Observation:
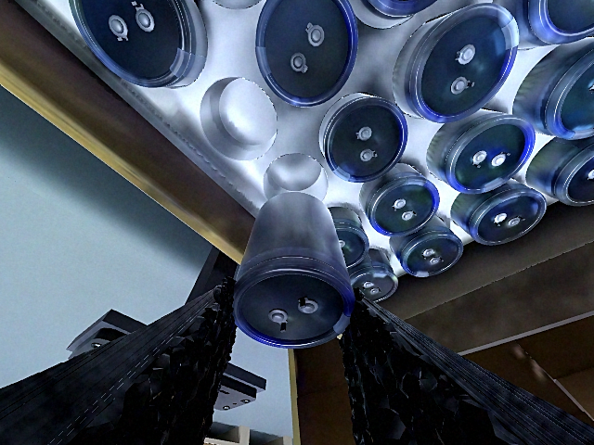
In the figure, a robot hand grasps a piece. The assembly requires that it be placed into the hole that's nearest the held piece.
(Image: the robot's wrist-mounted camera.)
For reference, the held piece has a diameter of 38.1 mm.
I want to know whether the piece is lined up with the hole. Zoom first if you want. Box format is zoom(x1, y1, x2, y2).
zoom(90, 70, 410, 390)
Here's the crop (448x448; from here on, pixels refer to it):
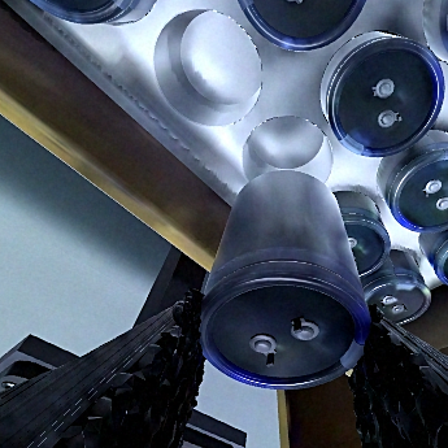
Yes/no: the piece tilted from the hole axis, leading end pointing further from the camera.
Yes
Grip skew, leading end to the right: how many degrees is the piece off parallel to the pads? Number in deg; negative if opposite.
0
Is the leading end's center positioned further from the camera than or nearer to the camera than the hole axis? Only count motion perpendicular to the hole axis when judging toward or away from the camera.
Further
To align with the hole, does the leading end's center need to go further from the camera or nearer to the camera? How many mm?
Nearer, 6.6 mm
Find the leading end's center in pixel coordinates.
(285, 218)
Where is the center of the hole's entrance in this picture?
(287, 162)
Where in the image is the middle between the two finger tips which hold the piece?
(282, 324)
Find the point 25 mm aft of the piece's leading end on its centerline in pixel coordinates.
(285, 264)
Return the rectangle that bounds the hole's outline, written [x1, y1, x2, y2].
[242, 116, 332, 200]
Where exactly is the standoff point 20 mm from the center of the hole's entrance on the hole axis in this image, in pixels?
(287, 184)
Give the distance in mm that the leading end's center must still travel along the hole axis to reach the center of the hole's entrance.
33.4 mm
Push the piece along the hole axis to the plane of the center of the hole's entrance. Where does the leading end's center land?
(285, 176)
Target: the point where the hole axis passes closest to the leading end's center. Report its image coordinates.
(287, 203)
